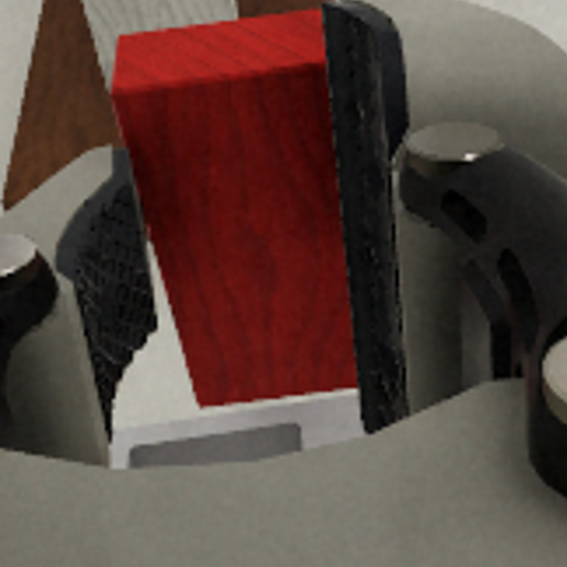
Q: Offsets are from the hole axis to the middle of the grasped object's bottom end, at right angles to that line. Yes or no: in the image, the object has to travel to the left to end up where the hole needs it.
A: Yes

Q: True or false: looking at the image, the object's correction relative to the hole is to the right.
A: False
